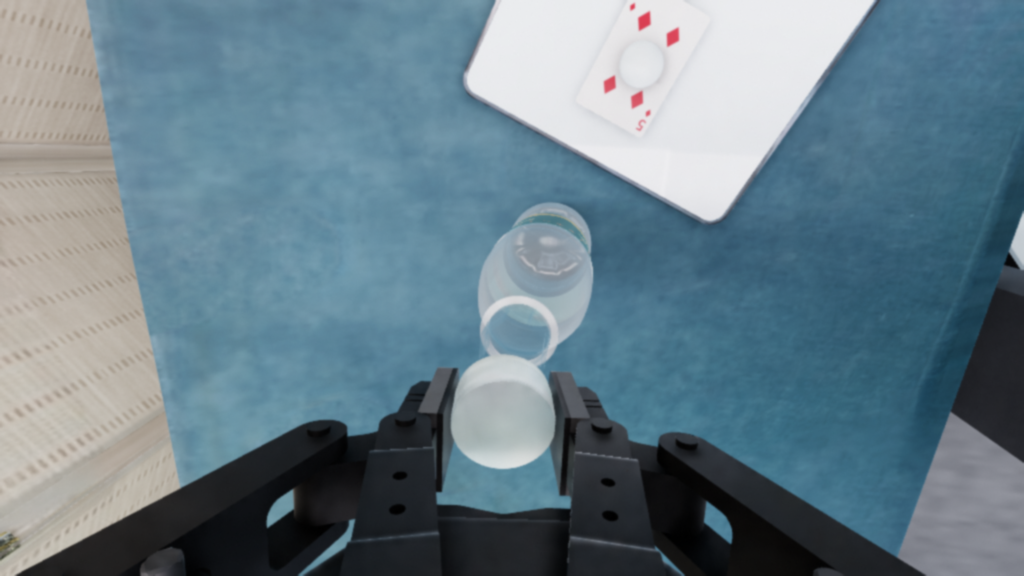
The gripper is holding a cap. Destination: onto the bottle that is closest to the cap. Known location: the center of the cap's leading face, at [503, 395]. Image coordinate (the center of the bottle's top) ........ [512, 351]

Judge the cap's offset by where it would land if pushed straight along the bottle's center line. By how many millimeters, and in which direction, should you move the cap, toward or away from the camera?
7.6 mm toward the camera
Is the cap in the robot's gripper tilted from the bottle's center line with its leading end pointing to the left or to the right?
left
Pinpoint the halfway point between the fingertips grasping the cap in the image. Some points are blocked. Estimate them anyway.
[503, 405]
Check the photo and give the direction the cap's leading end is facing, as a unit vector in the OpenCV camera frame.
[-0.01, -0.33, 0.94]
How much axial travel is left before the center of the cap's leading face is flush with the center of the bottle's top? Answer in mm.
17.8 mm
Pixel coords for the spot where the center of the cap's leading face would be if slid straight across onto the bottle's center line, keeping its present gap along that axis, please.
[504, 374]
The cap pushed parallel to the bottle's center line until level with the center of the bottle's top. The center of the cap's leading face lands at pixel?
[511, 371]
